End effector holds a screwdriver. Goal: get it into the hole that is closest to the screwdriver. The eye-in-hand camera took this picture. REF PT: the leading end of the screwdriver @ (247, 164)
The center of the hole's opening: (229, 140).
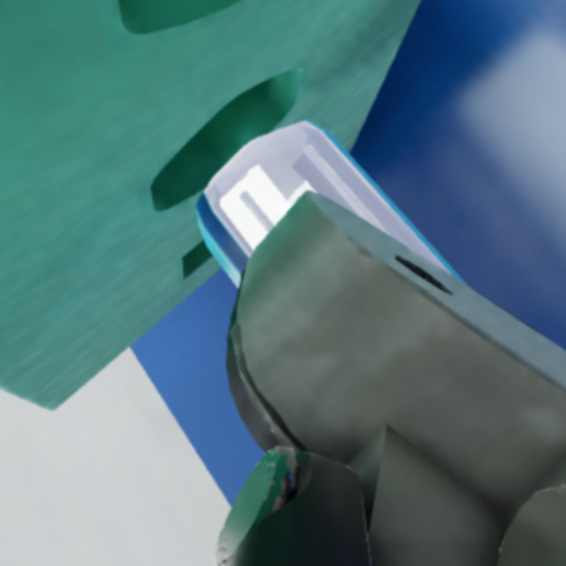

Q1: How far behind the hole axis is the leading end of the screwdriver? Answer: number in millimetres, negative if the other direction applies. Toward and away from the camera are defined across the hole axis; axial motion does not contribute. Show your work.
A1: Leading end at (247, 164), hole at (229, 140)
Gap along the axis ≈ 4.4 mm
Pushed straight in, it lands at (227, 141)
Its miss has a component of 0.8 px toward the viewer
Scale that way ≈ 1.84 px/mm
Offset = 0.8 / 1.84 = 0.4 mm
So: -0.4

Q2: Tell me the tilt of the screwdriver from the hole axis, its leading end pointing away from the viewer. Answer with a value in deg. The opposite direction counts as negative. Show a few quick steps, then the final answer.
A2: Leading end at (247, 164)
10 mm back along its center line: (291, 217)
If it were straight, that would be at (294, 217)
The difference has a component of 1.0 px toward the viewer
At about 1.05 px/mm, that's 1.0 / 1.05 = 1.0 mm
Its tail end leans asin(1.0 / 10) = 6° that way, so its leading end points away from the viewer
So: 6

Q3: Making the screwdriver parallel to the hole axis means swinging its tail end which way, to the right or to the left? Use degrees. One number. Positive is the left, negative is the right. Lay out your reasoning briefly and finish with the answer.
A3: Leading end at (247, 164)
10 mm back along its center line: (291, 217)
If it were straight, that would be at (294, 217)
The difference has a component of 2.3 px to the left
At about 7.41 px/mm, that's 2.3 / 7.41 = 0.3 mm
Its tail end leans asin(0.3 / 10) = 2° that way, so its leading end points to the right
So: -2

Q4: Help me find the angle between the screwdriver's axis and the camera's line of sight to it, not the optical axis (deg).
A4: 71 degrees
